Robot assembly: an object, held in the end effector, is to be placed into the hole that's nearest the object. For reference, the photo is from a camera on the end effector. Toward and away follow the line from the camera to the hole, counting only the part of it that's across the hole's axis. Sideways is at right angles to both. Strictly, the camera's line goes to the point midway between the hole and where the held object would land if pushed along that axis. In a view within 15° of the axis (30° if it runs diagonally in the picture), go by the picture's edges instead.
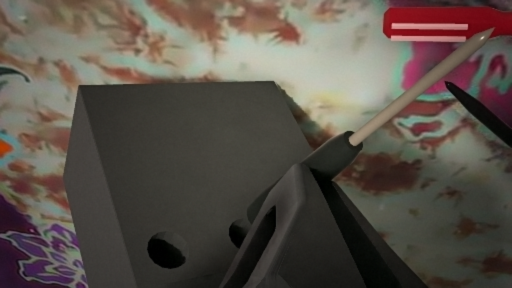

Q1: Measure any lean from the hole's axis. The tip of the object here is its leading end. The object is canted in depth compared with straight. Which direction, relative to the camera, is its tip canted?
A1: Away from the camera

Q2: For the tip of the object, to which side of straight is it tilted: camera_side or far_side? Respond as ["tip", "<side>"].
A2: ["tip", "far_side"]

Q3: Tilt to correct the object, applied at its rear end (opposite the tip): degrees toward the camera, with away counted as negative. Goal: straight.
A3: -3.1°

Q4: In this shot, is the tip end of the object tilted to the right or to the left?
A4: It's tilted to the left.

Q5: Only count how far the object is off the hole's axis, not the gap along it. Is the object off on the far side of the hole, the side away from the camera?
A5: No

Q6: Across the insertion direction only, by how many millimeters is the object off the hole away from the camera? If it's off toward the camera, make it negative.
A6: -2 mm
